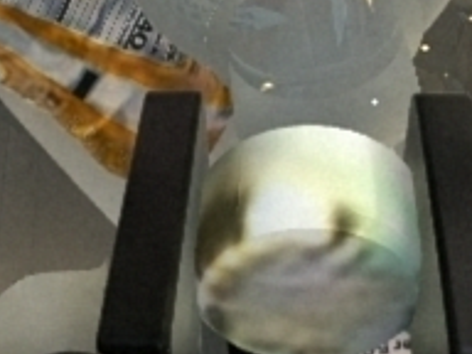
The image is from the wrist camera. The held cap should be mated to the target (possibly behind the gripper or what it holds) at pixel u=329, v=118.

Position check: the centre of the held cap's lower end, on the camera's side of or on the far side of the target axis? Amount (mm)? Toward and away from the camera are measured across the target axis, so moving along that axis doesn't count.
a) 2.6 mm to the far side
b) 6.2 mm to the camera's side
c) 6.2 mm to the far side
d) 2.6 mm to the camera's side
a
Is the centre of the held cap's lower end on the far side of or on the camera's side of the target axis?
Far side
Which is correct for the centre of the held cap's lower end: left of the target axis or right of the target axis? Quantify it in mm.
Left, 4.1 mm
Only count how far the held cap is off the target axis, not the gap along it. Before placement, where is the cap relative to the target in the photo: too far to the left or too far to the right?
It's too far to the left.
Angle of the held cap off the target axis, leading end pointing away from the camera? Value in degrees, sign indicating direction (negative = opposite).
14
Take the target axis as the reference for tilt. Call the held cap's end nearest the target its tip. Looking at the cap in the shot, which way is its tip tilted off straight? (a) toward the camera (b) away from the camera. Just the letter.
b
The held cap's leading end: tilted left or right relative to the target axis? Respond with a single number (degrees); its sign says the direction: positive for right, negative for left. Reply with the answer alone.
6
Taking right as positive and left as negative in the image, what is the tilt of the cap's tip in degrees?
6°
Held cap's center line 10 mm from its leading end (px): [308, 273]
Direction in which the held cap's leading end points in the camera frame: [0.04, -0.56, 0.82]
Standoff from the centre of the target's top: 11.4 mm
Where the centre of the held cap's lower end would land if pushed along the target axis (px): [298, 135]
